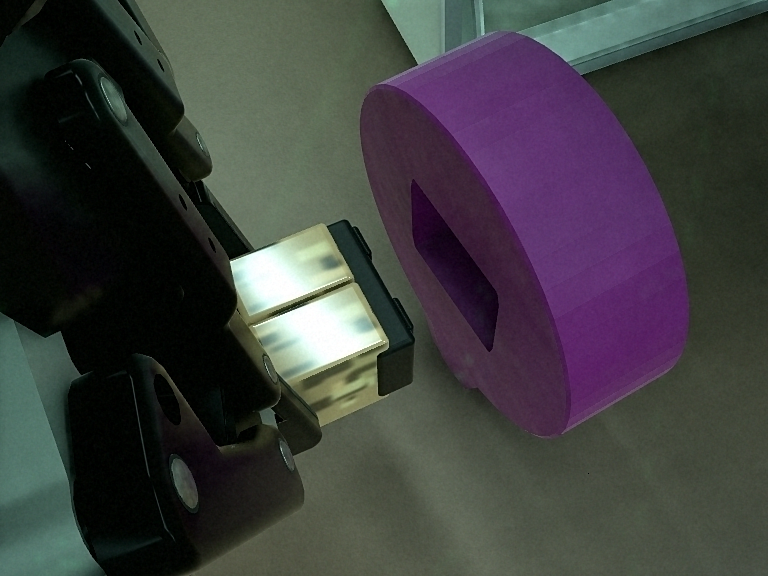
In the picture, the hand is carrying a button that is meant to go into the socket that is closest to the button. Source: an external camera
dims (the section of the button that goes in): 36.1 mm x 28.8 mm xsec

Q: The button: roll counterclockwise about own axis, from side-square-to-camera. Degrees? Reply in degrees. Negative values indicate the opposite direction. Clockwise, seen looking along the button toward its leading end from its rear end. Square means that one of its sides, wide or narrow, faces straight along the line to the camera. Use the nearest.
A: 27

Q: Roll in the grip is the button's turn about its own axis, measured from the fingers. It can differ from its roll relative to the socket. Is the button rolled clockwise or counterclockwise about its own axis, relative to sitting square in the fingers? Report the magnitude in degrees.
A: Clockwise, 1°

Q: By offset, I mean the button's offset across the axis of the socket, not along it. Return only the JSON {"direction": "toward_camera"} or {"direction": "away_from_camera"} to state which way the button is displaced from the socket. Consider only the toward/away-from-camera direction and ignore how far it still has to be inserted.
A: {"direction": "away_from_camera"}

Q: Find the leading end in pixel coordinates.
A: [385, 298]

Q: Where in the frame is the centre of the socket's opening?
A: [451, 267]

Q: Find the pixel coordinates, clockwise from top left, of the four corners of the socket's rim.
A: [410, 174], [500, 296], [491, 356], [412, 243]

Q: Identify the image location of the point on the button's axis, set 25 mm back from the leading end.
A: [286, 340]

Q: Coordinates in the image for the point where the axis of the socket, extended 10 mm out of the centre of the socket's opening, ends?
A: [415, 286]

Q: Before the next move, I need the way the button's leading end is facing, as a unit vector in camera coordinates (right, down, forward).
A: [0.90, -0.38, 0.21]

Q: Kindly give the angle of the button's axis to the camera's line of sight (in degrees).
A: 78°

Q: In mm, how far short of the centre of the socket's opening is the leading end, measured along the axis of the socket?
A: 17.0 mm

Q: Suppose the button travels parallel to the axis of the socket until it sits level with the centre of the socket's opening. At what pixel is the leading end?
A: [447, 266]

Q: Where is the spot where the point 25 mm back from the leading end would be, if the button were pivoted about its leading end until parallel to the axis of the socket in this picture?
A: [290, 348]
